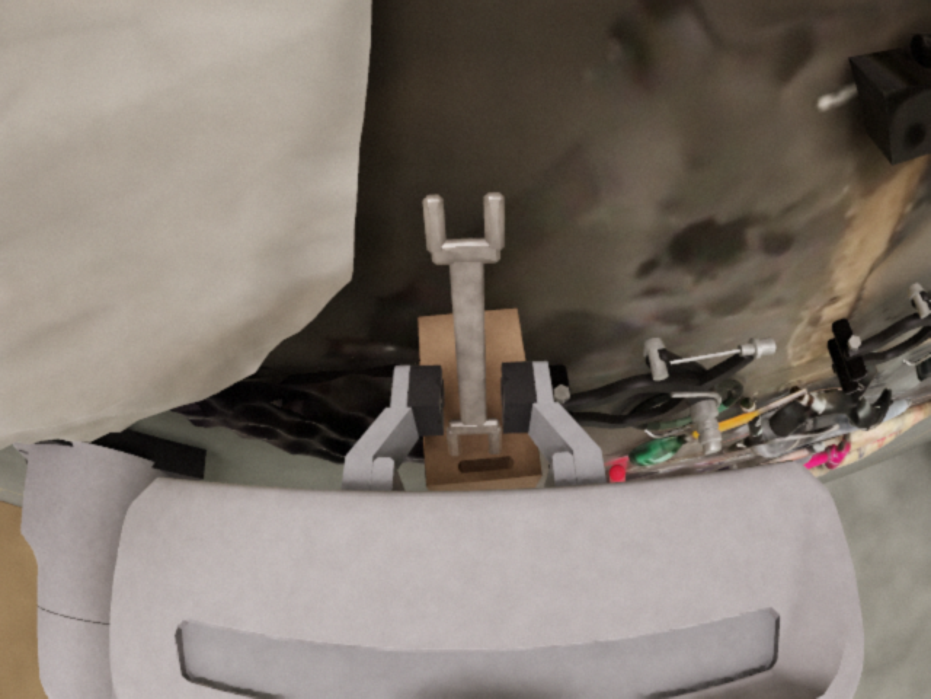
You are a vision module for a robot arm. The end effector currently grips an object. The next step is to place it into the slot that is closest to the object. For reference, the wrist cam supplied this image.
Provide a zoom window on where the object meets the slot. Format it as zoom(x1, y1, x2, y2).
zoom(380, 290, 600, 510)
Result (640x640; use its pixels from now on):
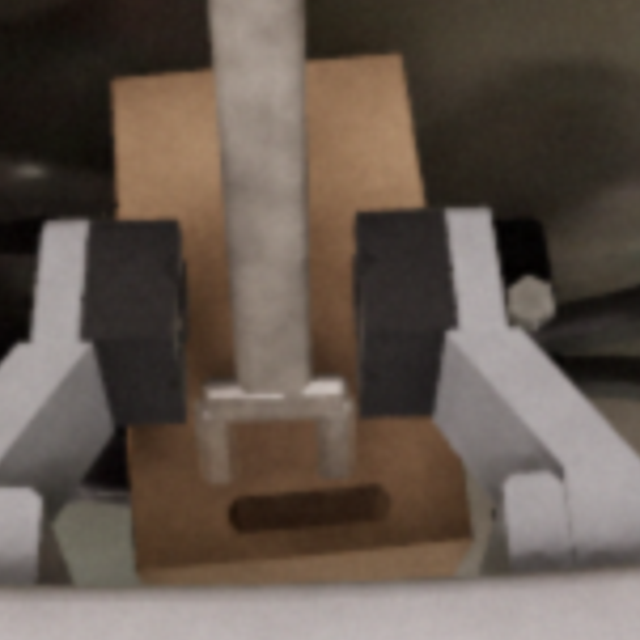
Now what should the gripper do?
Tilt the object's back end 22 degrees down in the image, pivoting on its leading end. Turn it 3 degrees counterclockwise, as seen from its back end. Move the object 4.1 mm right and 4.1 mm down in the image. Then guide it straight in.
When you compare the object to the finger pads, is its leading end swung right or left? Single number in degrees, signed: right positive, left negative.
0
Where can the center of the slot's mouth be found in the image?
(309, 508)
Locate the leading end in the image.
(278, 477)
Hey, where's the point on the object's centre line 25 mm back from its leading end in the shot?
(272, 348)
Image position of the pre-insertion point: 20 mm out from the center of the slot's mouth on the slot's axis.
(310, 469)
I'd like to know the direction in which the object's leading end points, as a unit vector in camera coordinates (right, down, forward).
[0.04, 0.77, 0.64]
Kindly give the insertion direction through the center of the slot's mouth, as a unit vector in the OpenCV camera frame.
[0.04, 0.46, 0.89]
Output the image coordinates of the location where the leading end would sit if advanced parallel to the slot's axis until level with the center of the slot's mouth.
(278, 479)
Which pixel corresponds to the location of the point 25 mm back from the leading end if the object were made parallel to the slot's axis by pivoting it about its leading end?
(274, 421)
